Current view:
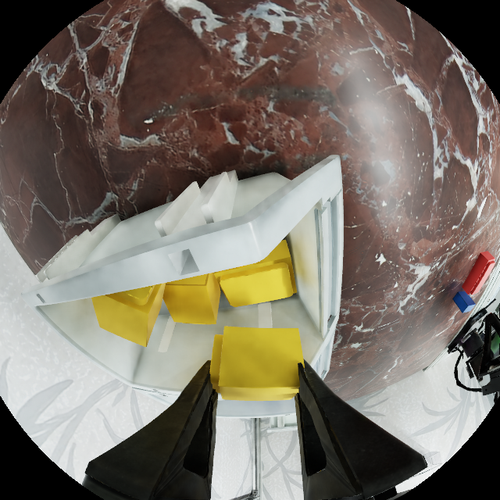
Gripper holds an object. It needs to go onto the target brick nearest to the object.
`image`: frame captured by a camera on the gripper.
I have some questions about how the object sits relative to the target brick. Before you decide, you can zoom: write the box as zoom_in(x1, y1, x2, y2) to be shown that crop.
zoom_in(170, 250, 360, 440)
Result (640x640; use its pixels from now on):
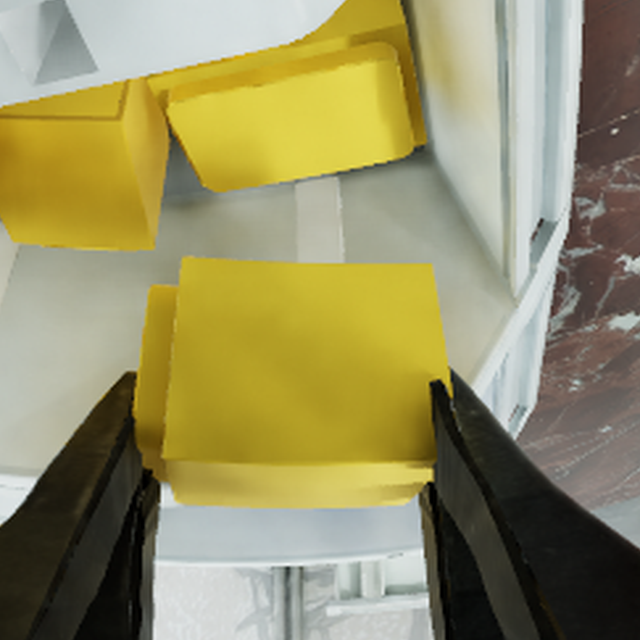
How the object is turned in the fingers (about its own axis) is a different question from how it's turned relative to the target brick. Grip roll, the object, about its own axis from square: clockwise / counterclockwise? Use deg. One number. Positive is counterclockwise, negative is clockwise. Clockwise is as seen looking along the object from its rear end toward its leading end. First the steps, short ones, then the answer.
Across its leading end, its midline runs from [184, 303] to [409, 309]
Square in the fingers, that would run from [185, 309] to [411, 304]
So it's rolled about 6° clockwise
Answer: -6
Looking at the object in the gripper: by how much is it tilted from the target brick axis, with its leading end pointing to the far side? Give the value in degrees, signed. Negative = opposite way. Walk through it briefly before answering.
Leading end at [298, 309]
30 mm back along its center line: [301, 478]
If it were straight, that would be at [303, 477]
The difference has a component of 1.1 px to the far side
At about 1.6 px/mm, that's 1.1 / 1.6 = 0.7 mm
Its rear end leans asin(0.7 / 30) = 1° that way, so its leading end points to the near side
Answer: -1
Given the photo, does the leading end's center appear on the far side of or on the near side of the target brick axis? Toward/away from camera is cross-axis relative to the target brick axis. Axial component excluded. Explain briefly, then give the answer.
Leading end at [298, 309], target brick at [294, 133]
Gap along the axis ≈ 29.6 mm
Pushed straight on, it lands at [294, 178]
Its miss has a component of 45.3 px to the far side
Scale that way ≈ 3.49 px/mm
Offset = 45.3 / 3.49 = 13.0 mm
Answer: Far side
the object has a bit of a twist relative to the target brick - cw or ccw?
cw
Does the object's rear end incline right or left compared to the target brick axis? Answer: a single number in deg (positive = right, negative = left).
-1
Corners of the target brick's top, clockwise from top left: [158, 104], [397, 54], [417, 156], [208, 196]
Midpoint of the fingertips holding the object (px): [287, 407]
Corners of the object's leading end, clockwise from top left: [181, 254], [432, 261], [389, 347], [187, 342]
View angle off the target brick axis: 46°
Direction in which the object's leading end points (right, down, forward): [0.01, -0.59, 0.81]
